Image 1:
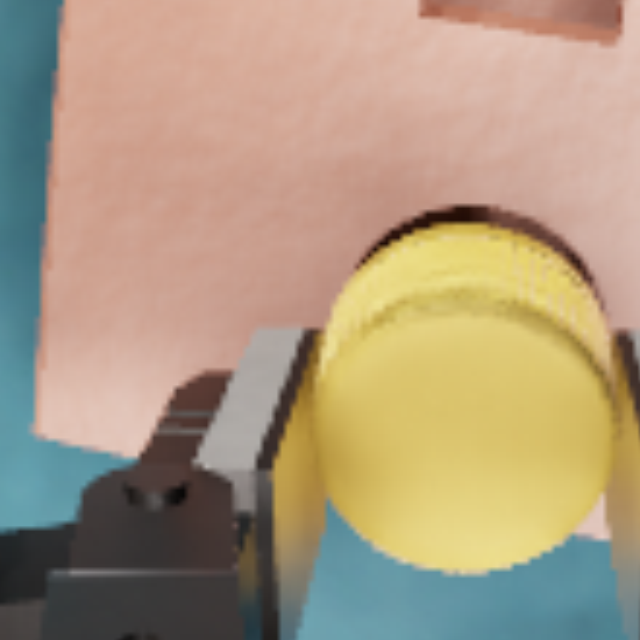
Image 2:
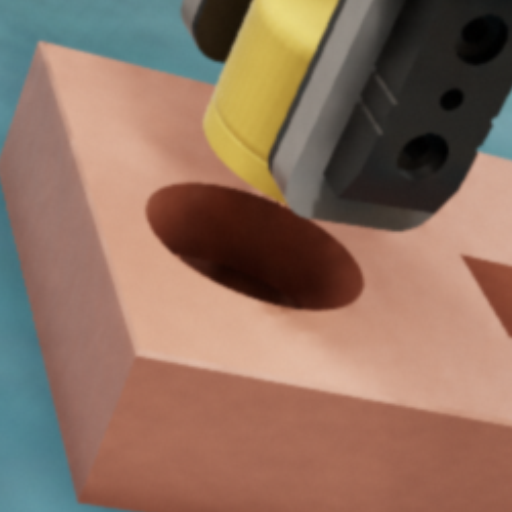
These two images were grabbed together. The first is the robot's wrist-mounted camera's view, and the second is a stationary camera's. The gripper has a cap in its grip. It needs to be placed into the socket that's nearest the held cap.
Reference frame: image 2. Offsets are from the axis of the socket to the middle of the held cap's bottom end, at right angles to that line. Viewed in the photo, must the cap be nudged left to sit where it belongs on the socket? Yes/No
Yes
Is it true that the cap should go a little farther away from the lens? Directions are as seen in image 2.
No
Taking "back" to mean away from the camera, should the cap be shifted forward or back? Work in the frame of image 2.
forward
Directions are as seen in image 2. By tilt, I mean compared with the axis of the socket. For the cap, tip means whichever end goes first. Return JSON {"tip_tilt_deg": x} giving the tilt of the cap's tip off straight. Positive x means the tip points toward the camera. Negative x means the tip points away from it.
{"tip_tilt_deg": -4}
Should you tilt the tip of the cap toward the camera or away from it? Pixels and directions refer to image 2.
toward
